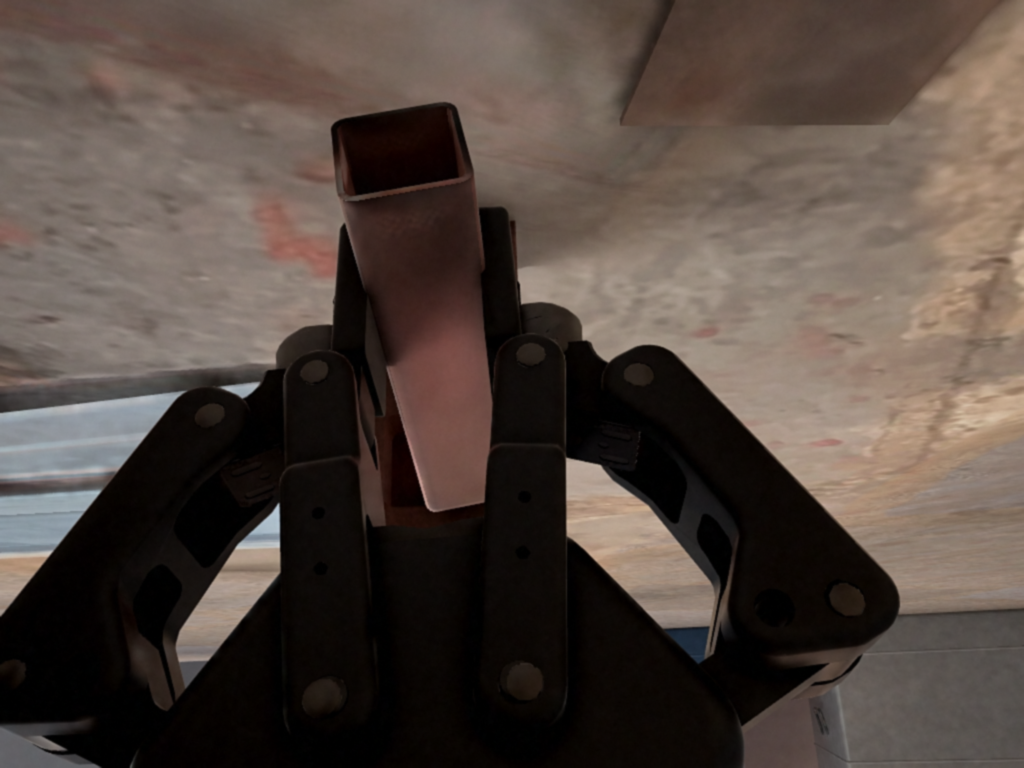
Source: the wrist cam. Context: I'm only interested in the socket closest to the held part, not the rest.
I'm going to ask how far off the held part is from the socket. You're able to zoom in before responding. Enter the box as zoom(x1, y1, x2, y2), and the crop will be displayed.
zoom(280, 220, 620, 560)
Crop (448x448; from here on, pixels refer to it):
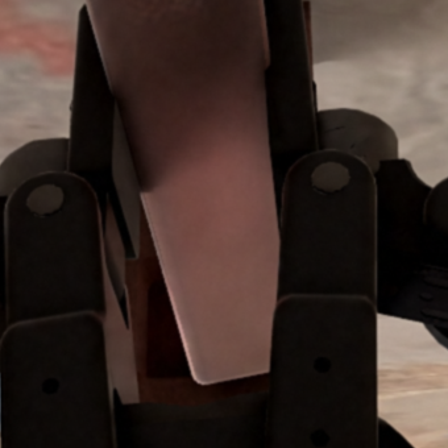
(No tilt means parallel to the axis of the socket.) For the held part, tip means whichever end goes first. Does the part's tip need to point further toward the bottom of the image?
No
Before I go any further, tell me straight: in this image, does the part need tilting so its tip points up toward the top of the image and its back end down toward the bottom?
Yes
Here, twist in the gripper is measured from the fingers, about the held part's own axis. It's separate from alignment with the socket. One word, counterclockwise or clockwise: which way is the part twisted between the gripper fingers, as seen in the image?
counterclockwise
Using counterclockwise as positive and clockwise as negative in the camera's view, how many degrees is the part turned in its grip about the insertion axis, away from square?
+6.9°
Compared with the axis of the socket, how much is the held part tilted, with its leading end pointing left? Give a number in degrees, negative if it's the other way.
-4.2
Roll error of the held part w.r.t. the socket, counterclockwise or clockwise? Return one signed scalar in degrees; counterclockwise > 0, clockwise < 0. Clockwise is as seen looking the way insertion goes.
9.6
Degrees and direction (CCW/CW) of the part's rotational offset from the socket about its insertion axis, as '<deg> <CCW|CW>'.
9.6 CCW
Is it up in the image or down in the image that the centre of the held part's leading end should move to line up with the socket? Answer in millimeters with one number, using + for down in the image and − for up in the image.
-3.9
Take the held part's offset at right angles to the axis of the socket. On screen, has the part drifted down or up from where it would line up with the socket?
Down
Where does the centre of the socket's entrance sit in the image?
[198, 314]
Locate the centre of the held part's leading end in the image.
[241, 326]
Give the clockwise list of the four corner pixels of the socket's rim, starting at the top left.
[137, 256], [258, 252], [260, 374], [135, 378]
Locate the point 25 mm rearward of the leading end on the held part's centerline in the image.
[228, 258]
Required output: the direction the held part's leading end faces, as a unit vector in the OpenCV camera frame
[0.06, 0.61, 0.79]
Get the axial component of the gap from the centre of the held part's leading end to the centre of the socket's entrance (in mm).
4.8
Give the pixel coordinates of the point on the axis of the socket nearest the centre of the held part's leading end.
[196, 308]
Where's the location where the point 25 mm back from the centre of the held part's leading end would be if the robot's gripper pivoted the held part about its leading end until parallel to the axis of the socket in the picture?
[236, 294]
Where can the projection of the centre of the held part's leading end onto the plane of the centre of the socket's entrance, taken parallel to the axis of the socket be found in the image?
[242, 331]
